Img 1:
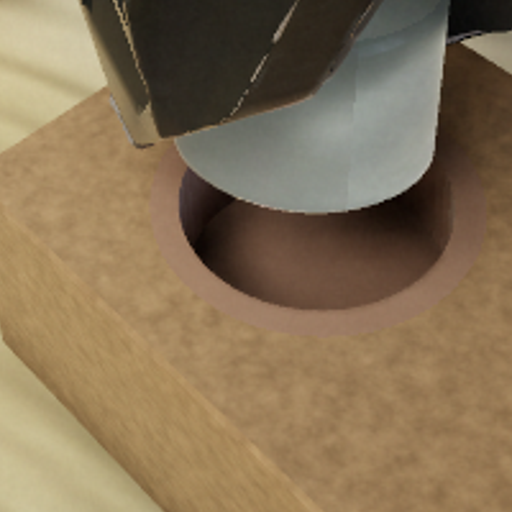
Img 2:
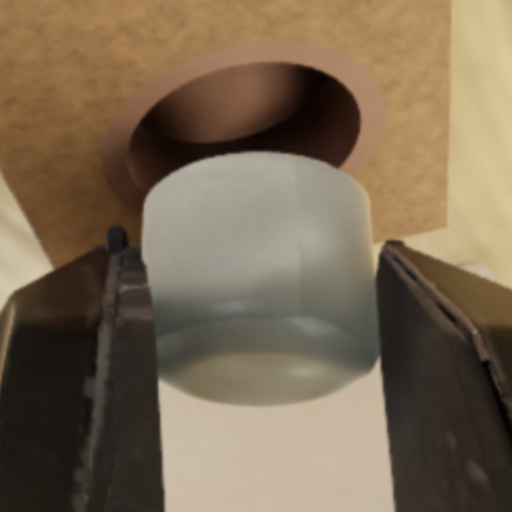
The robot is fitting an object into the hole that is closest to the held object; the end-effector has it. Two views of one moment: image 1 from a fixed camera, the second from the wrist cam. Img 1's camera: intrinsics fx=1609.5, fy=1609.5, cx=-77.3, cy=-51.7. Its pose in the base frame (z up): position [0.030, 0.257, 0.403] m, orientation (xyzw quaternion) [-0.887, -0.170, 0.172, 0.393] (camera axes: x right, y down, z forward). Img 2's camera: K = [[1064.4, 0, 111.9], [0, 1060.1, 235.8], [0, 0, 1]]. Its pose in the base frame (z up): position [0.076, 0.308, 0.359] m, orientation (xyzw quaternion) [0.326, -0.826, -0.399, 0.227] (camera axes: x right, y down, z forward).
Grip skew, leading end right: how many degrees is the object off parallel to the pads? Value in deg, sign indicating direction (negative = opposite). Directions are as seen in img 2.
0
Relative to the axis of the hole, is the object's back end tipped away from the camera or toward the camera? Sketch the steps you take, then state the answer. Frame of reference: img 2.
If it were straight, the object would be seen about 55° from end-on
It's seen about 61° from end-on
Its back end leans 61 - 55 = 6° away from the camera, so its leading end points toward the camera
Answer: Away
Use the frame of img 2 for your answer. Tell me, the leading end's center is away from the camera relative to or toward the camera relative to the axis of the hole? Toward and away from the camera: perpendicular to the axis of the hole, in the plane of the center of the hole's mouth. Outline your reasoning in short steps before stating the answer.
Img 2: leading end at (255, 208), hole at (243, 146)
Img 1: leading end at (300, 137), hole at (313, 200)
Let g be the gap along the axis, d the offset away from img 2's camera, and s the offset to the right in img 2
s ≈ -0.4 mm
In img 2 it looks 6.2 mm out along the axis: 0.78 g + 0.63 d = 6.2
In img 1 it looks -0.9 mm across the axis (right is positive): -0.69 d - 0.72 s = -0.9
Solving: g = 6.6 mm, d = 1.7 mm
Answer: Away
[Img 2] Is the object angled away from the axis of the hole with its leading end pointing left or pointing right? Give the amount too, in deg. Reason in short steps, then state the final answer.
Leading end at (255, 208)
10 mm back along its center line: (256, 301)
If it were straight, that would be at (275, 293)
The difference has a component of 20.8 px left
At about 10.84 px/mm, that's 20.8 / 10.84 = 1.9 mm
Its back end leans asin(1.9 / 10) = 11° that way, so its leading end points right
Answer: Right, 11°
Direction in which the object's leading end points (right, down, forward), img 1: [0.07, 0.87, 0.48]
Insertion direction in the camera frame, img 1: [0.17, 0.76, 0.63]
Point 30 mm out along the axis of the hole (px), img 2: (310, 416)
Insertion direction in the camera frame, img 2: [-0.11, -0.81, 0.58]
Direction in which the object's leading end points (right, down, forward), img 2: [0.05, -0.89, 0.46]
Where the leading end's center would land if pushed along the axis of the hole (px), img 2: (242, 157)
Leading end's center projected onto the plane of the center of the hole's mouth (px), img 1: (302, 187)
